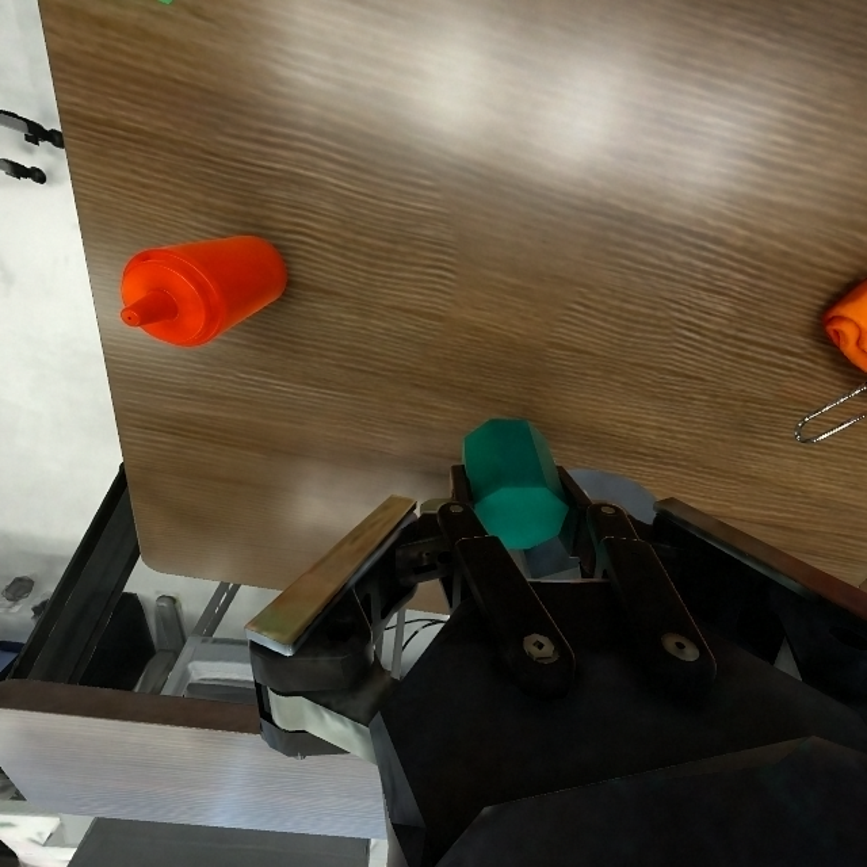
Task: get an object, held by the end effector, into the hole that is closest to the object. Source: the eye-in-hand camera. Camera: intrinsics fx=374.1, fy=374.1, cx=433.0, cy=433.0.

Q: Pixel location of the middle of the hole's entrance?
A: (558, 531)
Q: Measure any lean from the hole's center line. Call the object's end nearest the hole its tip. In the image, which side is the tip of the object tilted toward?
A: Right
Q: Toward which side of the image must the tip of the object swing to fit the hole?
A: Left
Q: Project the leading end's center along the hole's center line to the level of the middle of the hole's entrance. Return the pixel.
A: (546, 534)
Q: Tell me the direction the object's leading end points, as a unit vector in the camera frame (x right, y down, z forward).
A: [0.70, 0.56, 0.45]
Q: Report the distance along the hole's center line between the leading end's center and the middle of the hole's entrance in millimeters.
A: 20 mm
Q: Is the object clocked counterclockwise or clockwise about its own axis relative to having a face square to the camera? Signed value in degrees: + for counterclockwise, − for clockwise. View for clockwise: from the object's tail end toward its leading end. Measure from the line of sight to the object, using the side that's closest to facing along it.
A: -28
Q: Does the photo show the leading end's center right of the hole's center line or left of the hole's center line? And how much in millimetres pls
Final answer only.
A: 6 mm left
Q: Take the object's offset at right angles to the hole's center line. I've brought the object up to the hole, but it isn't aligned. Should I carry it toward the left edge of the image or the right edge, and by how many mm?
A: The right edge, 6 mm
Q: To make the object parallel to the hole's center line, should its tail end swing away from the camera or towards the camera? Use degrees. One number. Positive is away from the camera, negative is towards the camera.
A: 9
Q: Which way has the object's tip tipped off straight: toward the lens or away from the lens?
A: Away from the lens, by 9°.
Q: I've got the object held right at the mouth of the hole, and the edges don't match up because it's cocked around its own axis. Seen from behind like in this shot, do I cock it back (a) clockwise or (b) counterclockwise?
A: b
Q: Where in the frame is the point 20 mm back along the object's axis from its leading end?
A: (507, 480)
